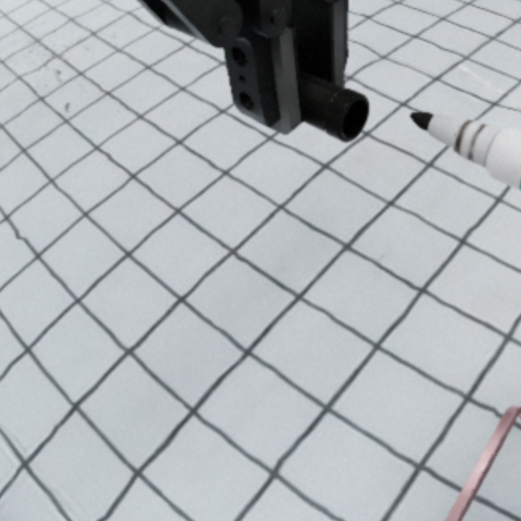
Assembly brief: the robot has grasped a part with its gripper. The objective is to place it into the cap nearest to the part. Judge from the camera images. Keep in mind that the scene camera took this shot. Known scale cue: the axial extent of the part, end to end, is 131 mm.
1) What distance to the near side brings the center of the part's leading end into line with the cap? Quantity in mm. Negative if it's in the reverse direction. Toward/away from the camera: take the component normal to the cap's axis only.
1
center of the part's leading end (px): (411, 114)
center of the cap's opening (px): (355, 119)
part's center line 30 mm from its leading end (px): (498, 151)
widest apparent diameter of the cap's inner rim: 41 px
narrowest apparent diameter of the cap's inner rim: 20 px
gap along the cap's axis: 17 mm
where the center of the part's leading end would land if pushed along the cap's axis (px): (366, 96)
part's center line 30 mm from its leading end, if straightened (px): (497, 150)
